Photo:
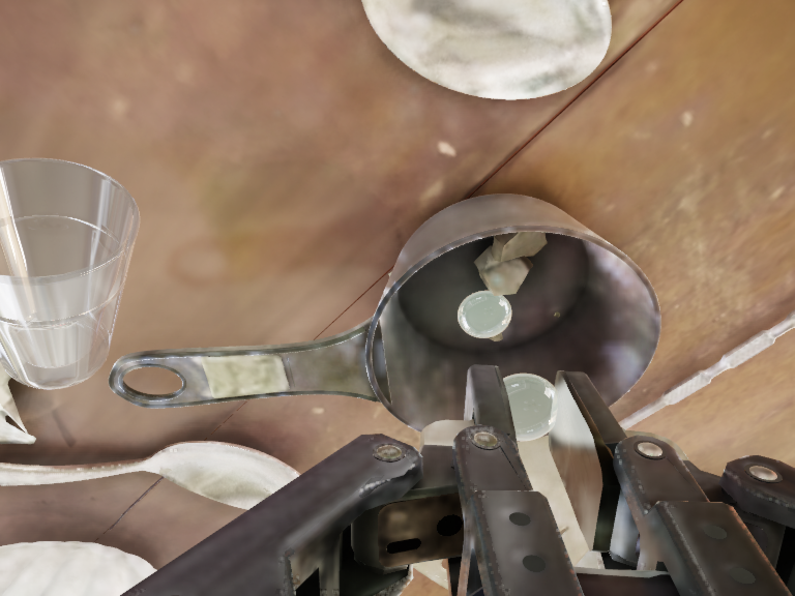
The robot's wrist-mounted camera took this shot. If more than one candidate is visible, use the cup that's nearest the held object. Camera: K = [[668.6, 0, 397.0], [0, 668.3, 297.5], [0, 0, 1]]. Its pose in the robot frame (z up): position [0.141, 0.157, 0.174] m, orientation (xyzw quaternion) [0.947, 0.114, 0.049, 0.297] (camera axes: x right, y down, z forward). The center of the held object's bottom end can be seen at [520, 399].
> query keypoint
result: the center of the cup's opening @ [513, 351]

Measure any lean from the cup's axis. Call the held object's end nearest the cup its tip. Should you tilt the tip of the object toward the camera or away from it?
toward

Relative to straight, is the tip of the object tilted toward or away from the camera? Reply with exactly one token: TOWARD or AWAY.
AWAY

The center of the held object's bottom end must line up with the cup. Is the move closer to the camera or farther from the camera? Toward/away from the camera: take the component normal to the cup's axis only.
Farther

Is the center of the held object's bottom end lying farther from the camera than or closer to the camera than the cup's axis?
Closer

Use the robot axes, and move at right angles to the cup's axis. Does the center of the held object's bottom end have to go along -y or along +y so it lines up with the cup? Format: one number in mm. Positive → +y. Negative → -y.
-8.2

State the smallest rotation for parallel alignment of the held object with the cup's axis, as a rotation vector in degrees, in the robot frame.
[7, 6, 0]

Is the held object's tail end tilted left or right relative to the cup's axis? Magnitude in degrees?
1° left

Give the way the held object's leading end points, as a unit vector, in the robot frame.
[0.10, -0.13, -0.99]

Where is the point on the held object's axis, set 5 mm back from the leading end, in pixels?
[523, 411]

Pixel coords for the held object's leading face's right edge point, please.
[555, 392]

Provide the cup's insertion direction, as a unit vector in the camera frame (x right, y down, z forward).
[-0.03, -0.57, 0.82]

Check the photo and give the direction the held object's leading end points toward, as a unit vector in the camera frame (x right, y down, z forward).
[0.04, -0.44, 0.90]

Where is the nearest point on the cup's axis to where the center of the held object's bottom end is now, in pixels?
[532, 425]

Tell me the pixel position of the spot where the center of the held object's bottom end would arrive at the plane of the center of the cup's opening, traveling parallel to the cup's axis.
[502, 326]
